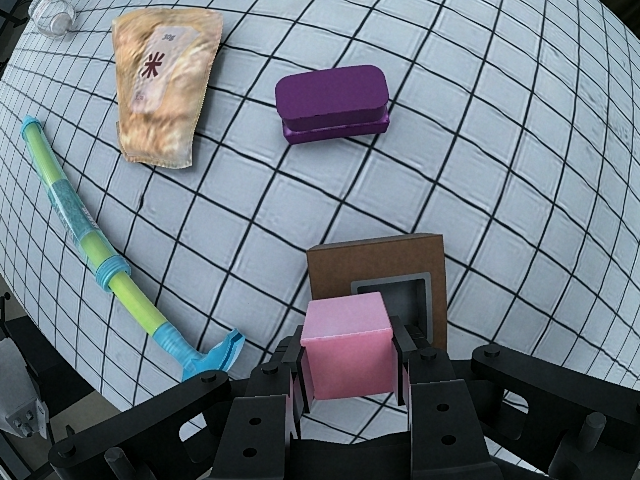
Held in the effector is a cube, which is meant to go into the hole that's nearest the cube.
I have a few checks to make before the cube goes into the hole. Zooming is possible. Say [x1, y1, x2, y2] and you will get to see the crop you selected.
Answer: [180, 170, 460, 450]
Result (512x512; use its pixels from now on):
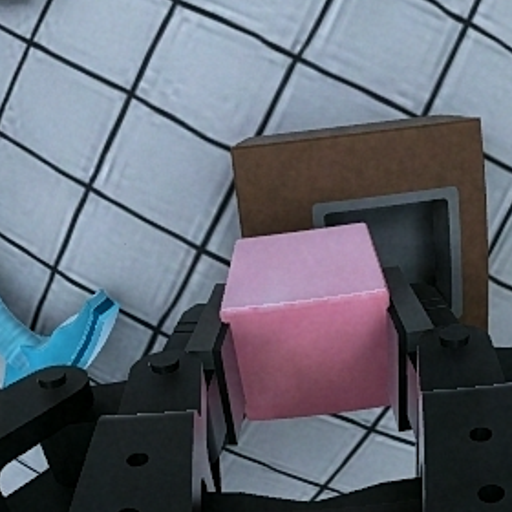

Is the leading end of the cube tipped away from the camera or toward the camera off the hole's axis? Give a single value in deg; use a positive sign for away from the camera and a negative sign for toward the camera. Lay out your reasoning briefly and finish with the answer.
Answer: If it were straight, the cube would be seen about 20° from end-on
It's seen about 32° from end-on
Its tail end leans 32 - 20 = 12° away from the camera, so its leading end points toward the camera
Answer: -12

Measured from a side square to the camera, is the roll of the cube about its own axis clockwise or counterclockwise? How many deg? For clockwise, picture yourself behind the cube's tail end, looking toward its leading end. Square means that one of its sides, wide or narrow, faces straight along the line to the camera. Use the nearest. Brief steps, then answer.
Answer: Across its leading end, its midline runs from (246, 291) to (371, 275)
Square to the camera, that would run from (245, 287) to (371, 279)
So it's rolled about 4° counterclockwise
Answer: Counterclockwise, 4°

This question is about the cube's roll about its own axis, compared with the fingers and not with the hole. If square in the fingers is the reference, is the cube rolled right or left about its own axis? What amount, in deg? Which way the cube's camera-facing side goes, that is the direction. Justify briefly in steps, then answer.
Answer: Across its leading end, its midline runs from (246, 291) to (371, 275)
Square in the fingers, that would run from (245, 289) to (371, 277)
So it's rolled about 2° left
Answer: Left, 2°

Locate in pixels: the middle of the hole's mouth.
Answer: (391, 264)

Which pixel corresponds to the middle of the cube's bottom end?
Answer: (308, 284)

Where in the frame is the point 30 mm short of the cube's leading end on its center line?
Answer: (312, 357)

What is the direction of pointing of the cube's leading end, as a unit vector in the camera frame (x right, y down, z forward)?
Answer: [0.06, -0.24, 0.97]

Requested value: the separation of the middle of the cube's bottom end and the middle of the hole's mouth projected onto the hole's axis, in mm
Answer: 6.1 mm

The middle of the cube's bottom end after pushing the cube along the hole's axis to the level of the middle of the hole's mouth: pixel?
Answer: (308, 276)

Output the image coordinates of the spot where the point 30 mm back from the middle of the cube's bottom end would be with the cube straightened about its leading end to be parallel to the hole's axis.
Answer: (308, 334)
